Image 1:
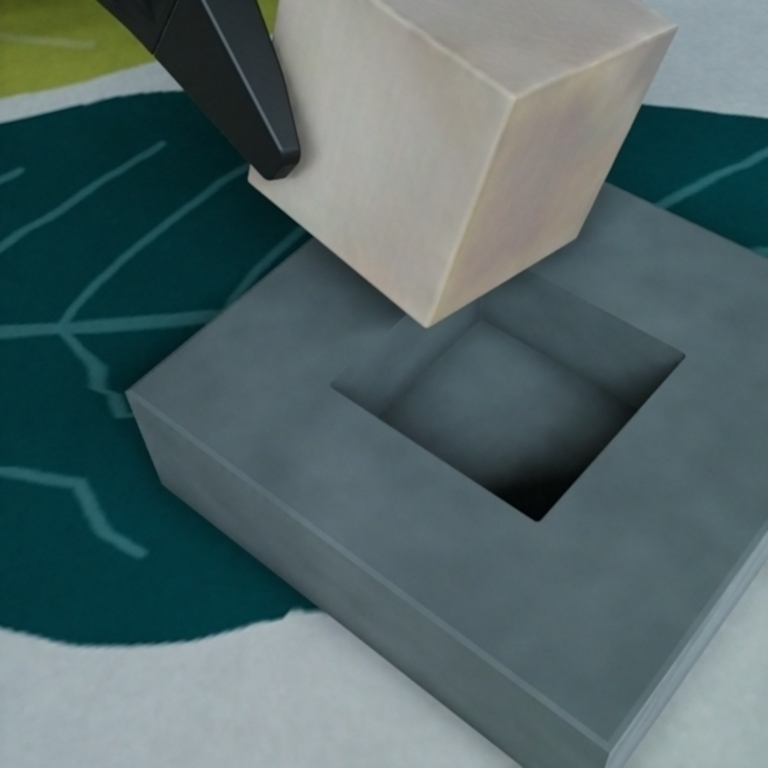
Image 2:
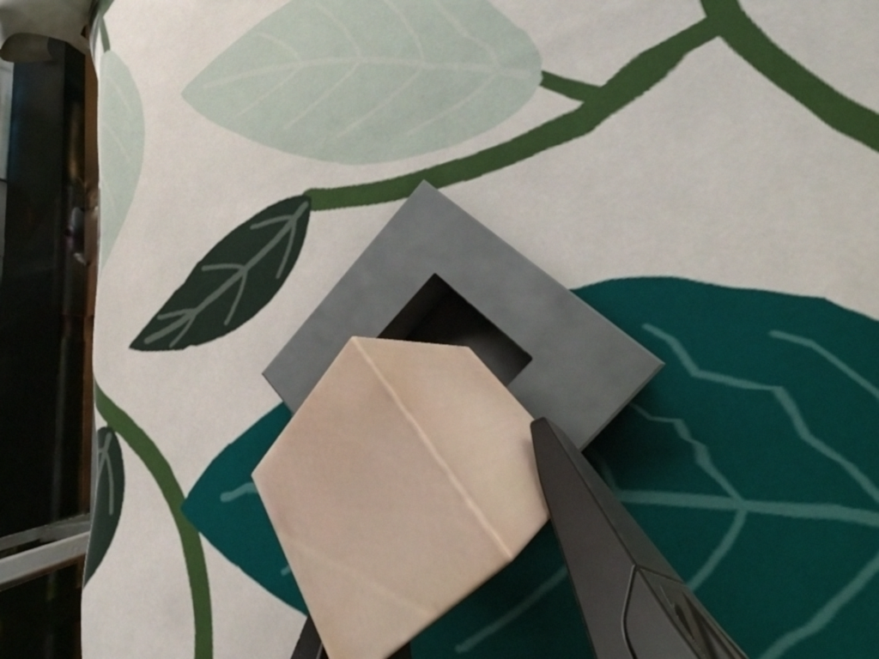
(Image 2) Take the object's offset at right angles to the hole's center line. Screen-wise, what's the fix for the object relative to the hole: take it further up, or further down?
Take it further up on the screen.
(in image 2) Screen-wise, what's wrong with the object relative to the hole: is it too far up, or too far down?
It's too far down on the screen.
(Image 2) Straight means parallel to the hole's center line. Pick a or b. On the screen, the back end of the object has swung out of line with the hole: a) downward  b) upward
a
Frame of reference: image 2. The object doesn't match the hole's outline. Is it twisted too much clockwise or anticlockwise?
clockwise
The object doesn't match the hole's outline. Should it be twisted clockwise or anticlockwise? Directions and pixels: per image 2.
anticlockwise
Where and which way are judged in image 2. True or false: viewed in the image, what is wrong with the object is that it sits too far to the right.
True
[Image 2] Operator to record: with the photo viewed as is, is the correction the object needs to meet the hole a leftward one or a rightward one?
Leftward
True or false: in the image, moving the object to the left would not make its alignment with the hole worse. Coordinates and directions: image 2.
True
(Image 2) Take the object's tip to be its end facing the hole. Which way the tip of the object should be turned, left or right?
It should be turned to the left.
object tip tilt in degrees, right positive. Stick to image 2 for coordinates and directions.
16.3
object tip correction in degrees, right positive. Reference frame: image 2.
-16.3
